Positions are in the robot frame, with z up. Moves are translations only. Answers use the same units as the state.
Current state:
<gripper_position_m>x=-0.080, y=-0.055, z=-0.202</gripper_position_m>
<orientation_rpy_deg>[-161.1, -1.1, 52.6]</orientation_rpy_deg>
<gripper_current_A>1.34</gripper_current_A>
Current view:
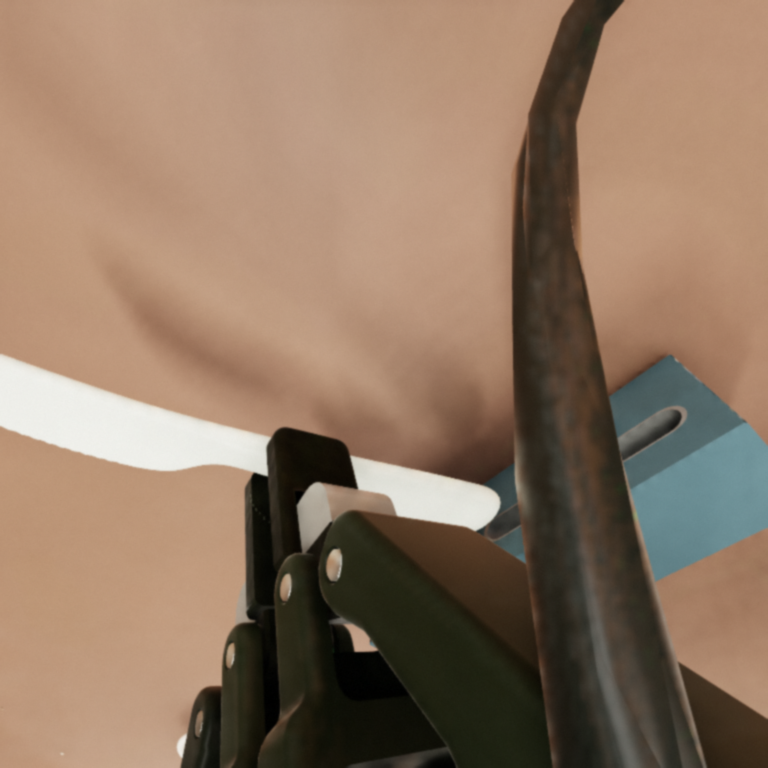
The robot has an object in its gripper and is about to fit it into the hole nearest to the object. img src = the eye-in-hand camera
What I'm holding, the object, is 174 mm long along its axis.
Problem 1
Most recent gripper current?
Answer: 1.34 A

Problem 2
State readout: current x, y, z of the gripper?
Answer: x=-0.080, y=-0.055, z=-0.202
